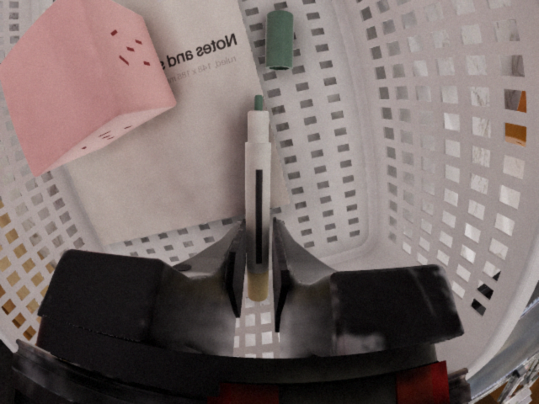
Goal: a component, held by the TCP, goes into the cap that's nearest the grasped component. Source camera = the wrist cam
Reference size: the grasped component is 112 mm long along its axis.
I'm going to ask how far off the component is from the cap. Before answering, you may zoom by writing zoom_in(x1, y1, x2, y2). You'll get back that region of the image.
zoom_in(200, 30, 330, 160)
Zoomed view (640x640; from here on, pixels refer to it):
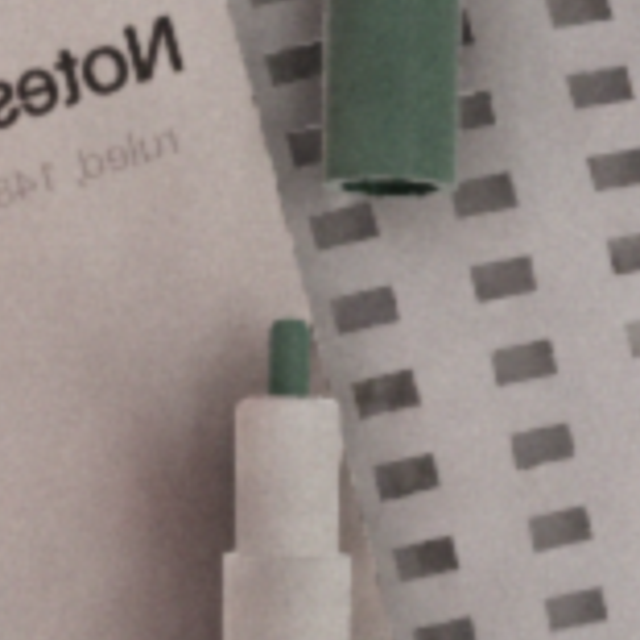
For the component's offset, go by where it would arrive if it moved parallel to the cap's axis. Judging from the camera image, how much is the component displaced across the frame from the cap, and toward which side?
9.6 mm toward the left
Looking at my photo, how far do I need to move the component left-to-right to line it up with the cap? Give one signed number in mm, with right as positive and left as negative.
+9.6 mm
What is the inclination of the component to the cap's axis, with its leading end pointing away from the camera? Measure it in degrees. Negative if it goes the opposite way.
3
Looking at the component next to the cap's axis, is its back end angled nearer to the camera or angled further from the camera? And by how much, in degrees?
Nearer, 3°
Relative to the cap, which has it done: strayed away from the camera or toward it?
toward
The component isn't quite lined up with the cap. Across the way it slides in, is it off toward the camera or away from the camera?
toward
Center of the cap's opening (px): (390, 187)
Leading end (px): (289, 316)
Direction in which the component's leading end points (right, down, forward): [0.02, -0.95, -0.31]
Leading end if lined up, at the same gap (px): (387, 322)
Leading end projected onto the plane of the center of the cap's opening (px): (291, 171)
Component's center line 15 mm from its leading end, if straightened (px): (288, 471)
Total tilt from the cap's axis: 3°
